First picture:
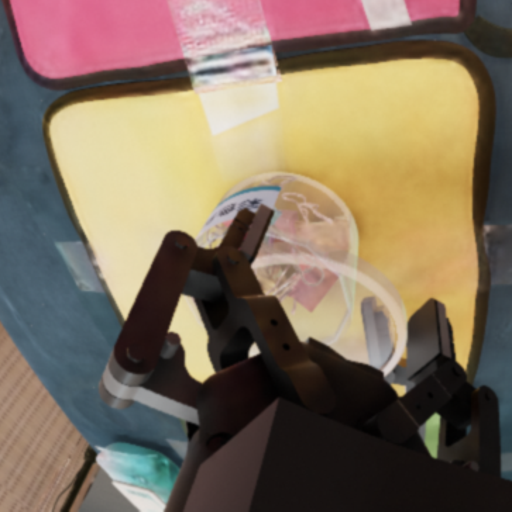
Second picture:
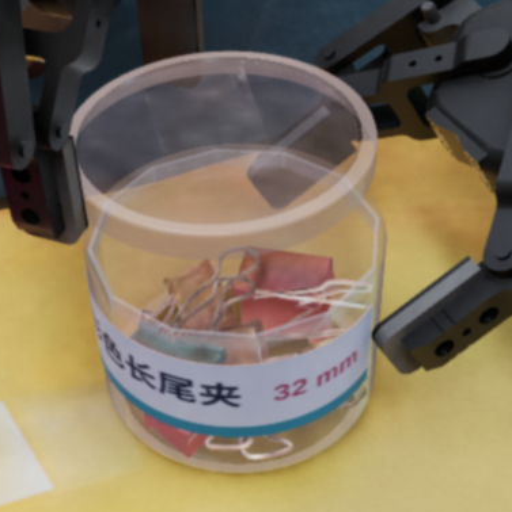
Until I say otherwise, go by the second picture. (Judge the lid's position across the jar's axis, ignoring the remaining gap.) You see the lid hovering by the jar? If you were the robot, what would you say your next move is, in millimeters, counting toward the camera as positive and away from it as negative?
+23.8 mm
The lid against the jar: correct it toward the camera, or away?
toward the camera
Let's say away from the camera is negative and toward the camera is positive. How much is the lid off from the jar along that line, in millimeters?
-23.8 mm
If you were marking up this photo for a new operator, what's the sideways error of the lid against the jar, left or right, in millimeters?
Left, 3.4 mm
